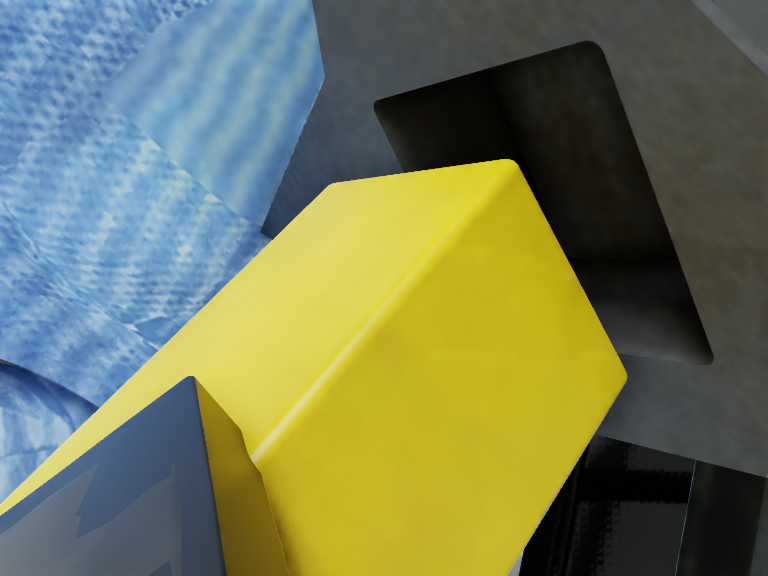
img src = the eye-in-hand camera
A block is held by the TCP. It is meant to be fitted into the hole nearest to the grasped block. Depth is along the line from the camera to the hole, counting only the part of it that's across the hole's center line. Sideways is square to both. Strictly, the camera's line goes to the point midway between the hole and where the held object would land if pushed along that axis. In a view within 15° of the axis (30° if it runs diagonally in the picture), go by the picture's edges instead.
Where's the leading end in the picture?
(473, 272)
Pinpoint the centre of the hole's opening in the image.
(526, 221)
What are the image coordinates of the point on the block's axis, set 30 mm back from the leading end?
(287, 502)
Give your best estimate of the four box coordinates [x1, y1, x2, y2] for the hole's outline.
[369, 36, 717, 367]
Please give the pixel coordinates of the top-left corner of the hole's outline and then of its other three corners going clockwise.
(369, 102), (598, 36), (717, 367), (482, 334)
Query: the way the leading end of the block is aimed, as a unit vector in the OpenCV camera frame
[0.59, -0.67, 0.46]
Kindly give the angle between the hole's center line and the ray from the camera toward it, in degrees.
52°
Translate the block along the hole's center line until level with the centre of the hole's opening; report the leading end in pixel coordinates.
(509, 242)
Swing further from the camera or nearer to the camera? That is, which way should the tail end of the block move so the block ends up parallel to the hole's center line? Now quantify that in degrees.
0°
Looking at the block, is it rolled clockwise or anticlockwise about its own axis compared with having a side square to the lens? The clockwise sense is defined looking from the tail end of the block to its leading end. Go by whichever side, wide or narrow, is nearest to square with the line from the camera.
Clockwise
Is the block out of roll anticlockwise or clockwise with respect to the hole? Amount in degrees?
Clockwise, 2°
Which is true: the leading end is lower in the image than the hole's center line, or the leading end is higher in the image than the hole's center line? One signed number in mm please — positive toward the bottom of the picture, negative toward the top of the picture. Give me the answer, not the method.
0.5
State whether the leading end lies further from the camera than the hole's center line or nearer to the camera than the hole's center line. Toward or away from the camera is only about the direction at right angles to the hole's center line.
Further
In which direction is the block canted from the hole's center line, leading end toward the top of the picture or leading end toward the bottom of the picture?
Up
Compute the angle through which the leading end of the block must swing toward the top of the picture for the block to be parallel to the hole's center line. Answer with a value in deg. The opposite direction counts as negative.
-9
